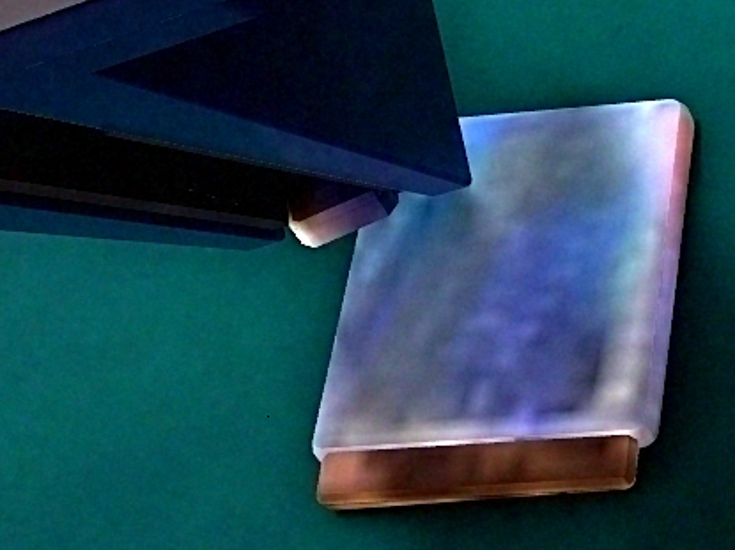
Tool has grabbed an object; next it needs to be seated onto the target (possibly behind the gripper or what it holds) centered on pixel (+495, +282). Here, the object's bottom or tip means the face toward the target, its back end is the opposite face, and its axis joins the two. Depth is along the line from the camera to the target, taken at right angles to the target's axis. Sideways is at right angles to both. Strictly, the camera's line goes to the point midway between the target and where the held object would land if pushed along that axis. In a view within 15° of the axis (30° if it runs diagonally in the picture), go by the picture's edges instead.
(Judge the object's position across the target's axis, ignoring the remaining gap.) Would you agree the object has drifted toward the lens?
No

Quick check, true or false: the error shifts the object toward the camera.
False

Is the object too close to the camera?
No.

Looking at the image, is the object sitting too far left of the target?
Yes

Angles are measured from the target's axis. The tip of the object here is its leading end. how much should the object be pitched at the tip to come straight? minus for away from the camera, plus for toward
-3°

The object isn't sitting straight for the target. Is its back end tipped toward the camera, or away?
Away

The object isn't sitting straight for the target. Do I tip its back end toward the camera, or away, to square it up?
Toward
